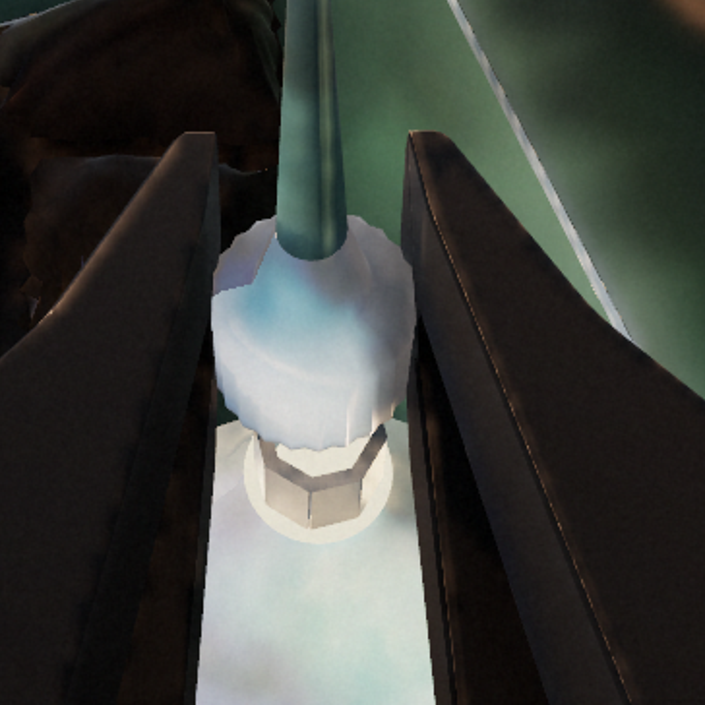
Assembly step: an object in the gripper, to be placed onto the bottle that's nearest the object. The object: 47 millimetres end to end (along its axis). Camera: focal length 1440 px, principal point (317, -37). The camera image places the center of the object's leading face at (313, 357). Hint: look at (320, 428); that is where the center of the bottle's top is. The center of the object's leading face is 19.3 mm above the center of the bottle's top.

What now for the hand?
Move the object 3.9 mm away from the viewer. Then guide it straight on.

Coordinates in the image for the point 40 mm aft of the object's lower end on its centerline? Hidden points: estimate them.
(308, 30)

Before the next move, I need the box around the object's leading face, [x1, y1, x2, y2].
[212, 270, 414, 454]

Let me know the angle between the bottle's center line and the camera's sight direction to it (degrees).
27°

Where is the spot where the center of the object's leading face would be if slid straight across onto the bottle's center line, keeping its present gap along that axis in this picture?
(324, 315)

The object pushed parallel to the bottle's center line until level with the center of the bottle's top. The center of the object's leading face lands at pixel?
(309, 468)

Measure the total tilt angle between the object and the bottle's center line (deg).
2°
